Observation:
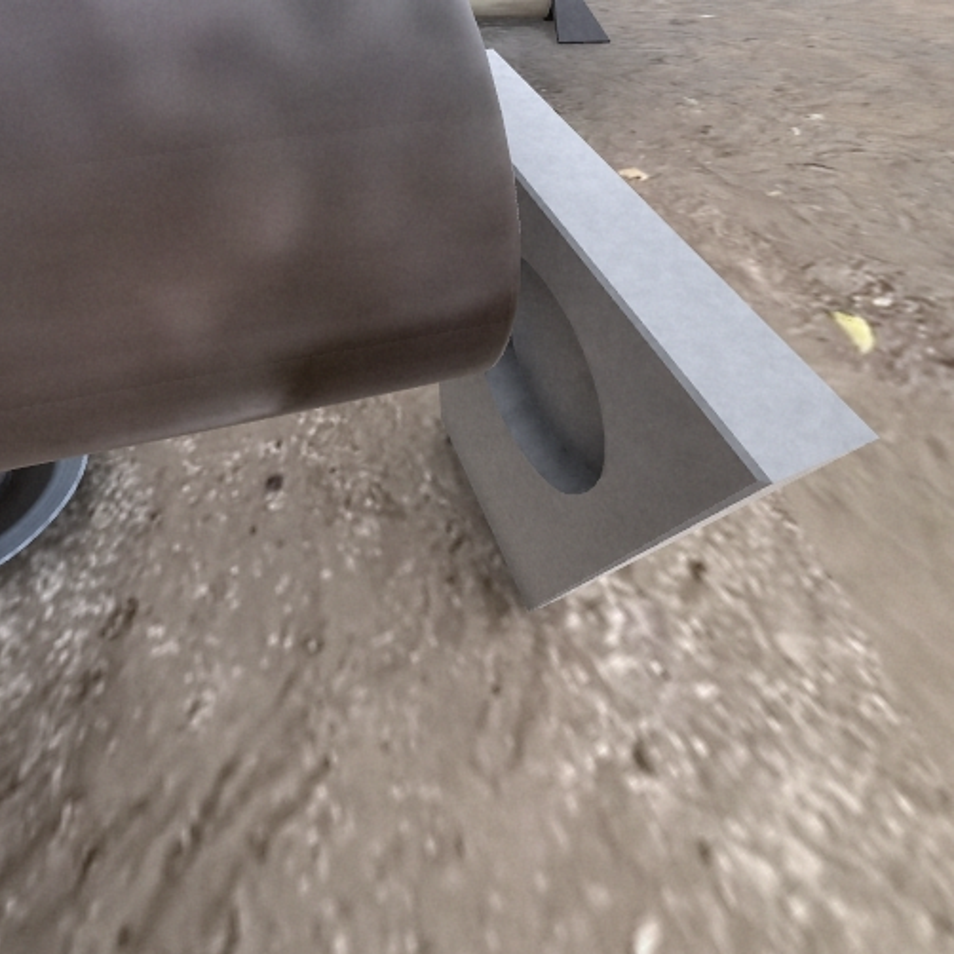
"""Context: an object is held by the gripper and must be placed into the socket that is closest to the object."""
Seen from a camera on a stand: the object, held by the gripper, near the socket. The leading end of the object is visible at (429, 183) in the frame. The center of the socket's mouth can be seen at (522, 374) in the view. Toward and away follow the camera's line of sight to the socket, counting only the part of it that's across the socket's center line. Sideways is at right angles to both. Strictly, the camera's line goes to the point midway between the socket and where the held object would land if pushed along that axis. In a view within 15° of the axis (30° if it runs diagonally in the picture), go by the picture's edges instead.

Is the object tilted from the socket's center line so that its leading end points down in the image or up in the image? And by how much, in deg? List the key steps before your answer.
Leading end at (429, 183)
30 mm back along its center line: (191, 229)
If it were straight, that would be at (188, 227)
The difference has a component of 1.8 px down in the image
At about 10.95 px/mm, that's 1.8 / 10.95 = 0.2 mm
Its tail end leans asin(0.2 / 30) = 0° that way
=> 0°
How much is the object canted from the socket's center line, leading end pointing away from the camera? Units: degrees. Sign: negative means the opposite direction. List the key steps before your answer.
If it were straight, the object would be seen about 74° from end-on
It's seen about 74° from end-on
Its tail end leans 74 - 74 = 0°
=> 0
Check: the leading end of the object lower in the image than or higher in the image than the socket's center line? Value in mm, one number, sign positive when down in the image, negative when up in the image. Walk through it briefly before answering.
Leading end at (429, 183), socket at (522, 374)
Gap along the axis ≈ 15.4 mm
Pushed straight in, it lands at (531, 165)
Its miss has a component of 193.5 px up in the image
Scale that way ≈ 6.32 px/mm
Offset = 193.5 / 6.32 = 30.6 mm
=> -30.6
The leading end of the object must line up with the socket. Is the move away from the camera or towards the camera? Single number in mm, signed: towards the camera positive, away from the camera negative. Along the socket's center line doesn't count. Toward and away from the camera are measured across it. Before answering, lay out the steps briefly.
Leading end at (429, 183), socket at (522, 374)
Gap along the axis ≈ 15.4 mm
Pushed straight in, it lands at (531, 165)
Its miss has a component of 36.8 px towards the camera
Scale that way ≈ 2.63 px/mm
Offset = 36.8 / 2.63 = 14.0 mm
=> -14.0
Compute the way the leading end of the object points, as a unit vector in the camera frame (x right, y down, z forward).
[0.93, -0.33, 0.18]
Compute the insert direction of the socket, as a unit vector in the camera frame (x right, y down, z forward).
[0.92, -0.33, 0.19]
